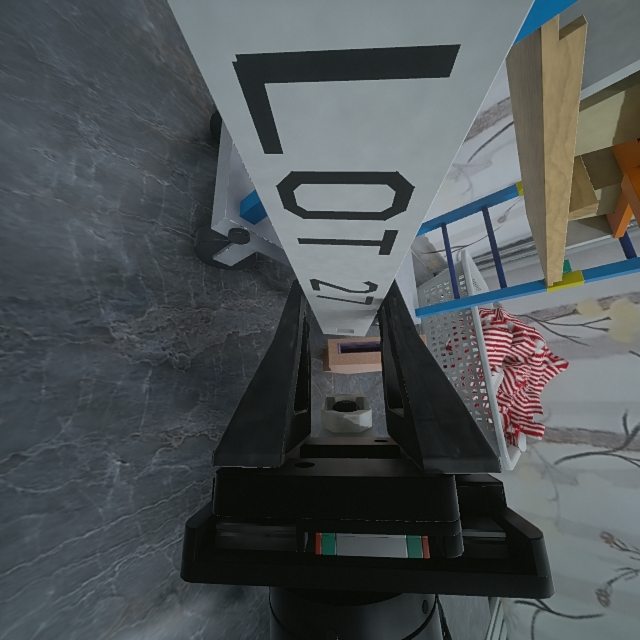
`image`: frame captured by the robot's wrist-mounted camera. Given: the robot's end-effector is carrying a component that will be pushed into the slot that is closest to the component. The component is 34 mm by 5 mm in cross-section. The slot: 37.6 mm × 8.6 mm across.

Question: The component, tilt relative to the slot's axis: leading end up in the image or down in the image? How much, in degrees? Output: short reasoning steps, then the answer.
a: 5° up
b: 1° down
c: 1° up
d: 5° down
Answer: Leading end at (344, 332)
50 mm back along its center line: (344, 319)
If it were straight, that would be at (342, 313)
The difference has a component of 5.9 px down in the image
At about 1.49 px/mm, that's 5.9 / 1.49 = 4.0 mm
Its tail end leans asin(4.0 / 50) = 5° that way, so its leading end points up in the image
Final answer: a

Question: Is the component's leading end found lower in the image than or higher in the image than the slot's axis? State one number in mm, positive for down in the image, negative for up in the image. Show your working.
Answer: Leading end at (344, 332), slot at (361, 347)
Gap along the axis ≈ 10.5 mm
Pushed straight in, it lands at (344, 335)
Its miss has a component of 12.5 px up in the image
Scale that way ≈ 1.16 px/mm
Offset = 12.5 / 1.16 = 10.8 mm
Final answer: -10.8

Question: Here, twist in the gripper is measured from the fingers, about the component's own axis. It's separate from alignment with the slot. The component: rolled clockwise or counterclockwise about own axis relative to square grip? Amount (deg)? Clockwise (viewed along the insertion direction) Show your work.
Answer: Across its leading end, its midline runs from (323, 330) to (365, 333)
Square in the fingers, that would run from (323, 332) to (365, 331)
So it's rolled about 6° clockwise
Final answer: 6° clockwise

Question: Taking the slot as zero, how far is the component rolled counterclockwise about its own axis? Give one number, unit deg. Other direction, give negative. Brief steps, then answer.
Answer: Across its leading end, its midline runs from (323, 330) to (365, 333)
Matched to the slot, that would run from (323, 333) to (365, 331)
So it's rolled about 7° clockwise
Final answer: -7

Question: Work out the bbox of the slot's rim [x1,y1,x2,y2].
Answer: [339, 341, 385, 353]

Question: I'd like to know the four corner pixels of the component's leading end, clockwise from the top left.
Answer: (323, 327), (365, 330), (365, 336), (323, 333)

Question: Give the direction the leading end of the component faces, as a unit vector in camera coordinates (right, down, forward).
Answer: [0.09, 0.21, 0.97]
